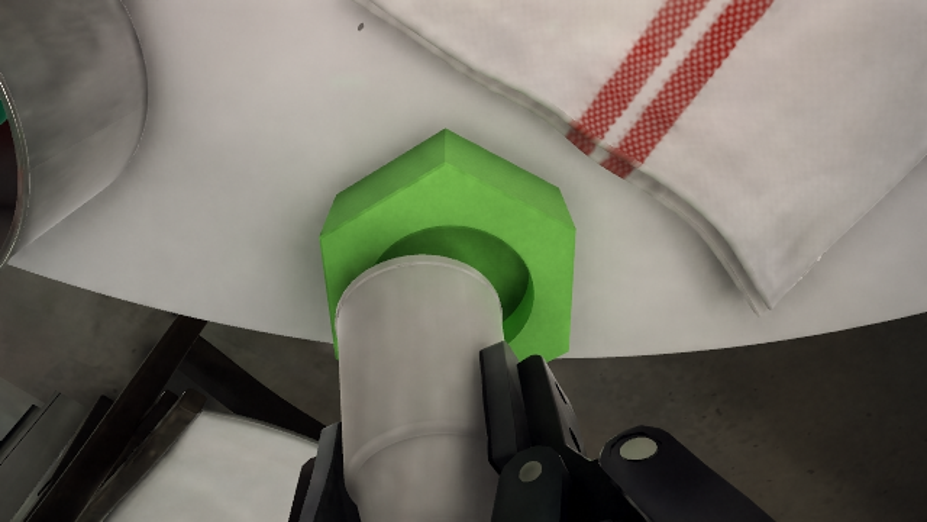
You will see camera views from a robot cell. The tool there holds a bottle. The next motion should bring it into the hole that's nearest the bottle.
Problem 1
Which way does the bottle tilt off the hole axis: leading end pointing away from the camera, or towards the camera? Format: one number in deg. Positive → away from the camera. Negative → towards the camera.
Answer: -7
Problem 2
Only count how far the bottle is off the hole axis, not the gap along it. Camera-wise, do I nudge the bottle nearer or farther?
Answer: nearer
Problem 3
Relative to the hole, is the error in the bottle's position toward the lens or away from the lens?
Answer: Away from the lens
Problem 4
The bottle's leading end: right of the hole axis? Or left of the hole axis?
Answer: Left
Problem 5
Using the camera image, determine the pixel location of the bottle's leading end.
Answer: (419, 319)
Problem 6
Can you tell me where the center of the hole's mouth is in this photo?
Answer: (450, 298)
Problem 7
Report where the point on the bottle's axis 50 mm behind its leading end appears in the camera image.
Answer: (429, 465)
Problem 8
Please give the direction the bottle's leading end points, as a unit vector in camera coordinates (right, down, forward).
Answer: [-0.10, -0.56, 0.82]
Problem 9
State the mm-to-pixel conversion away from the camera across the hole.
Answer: 3.0
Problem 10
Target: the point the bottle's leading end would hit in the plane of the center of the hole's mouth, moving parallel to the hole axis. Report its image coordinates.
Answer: (420, 306)
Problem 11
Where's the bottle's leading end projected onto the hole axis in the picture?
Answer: (450, 310)
